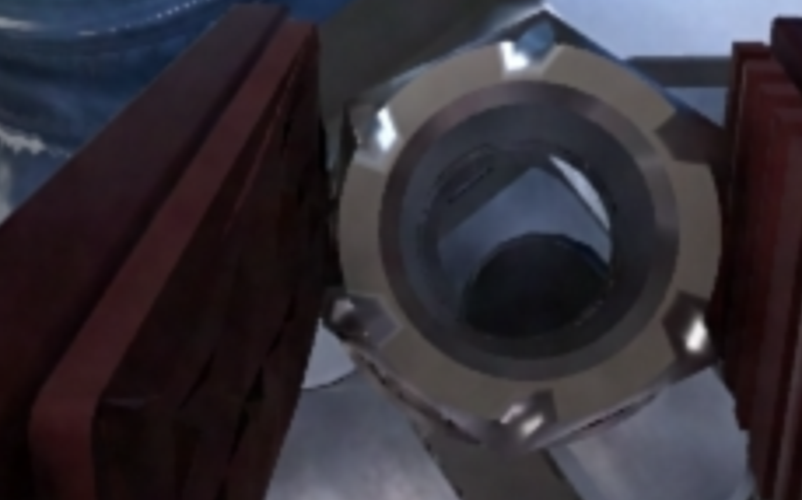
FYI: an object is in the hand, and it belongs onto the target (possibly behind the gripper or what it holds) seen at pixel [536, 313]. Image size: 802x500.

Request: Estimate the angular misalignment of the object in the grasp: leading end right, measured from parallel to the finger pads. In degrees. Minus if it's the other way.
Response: 0
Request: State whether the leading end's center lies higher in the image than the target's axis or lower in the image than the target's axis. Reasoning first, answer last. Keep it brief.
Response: Leading end at [516, 242], target at [536, 313]
Gap along the axis ≈ 6.8 mm
Pushed straight on, it lands at [528, 253]
Its miss has a component of 60.0 px up in the image
Scale that way ≈ 11.64 px/mm
Offset = 60.0 / 11.64 = 5.2 mm
Answer: higher
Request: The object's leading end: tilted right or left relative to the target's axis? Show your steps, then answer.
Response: Leading end at [516, 242]
20 mm back along its center line: [525, 232]
If it were straight, that would be at [469, 198]
The difference has a component of 54.2 px right
At about 15.68 px/mm, that's 54.2 / 15.68 = 3.5 mm
Its rear end leans asin(3.5 / 20) = 10° that way, so its leading end points left
Answer: left
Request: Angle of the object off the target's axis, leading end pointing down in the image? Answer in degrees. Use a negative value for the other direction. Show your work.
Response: Leading end at [516, 242]
20 mm back along its center line: [525, 232]
If it were straight, that would be at [469, 198]
The difference has a component of 34.0 px down in the image
At about 15.67 px/mm, that's 34.0 / 15.67 = 2.2 mm
Its rear end leans asin(2.2 / 20) = 6° that way, so its leading end points up in the image
Answer: -6
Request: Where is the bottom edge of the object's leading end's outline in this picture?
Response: [519, 445]
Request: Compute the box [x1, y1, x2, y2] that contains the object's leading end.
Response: [319, 48, 715, 445]
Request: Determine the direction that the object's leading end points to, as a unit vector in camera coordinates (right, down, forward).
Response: [0.04, 0.13, 0.99]
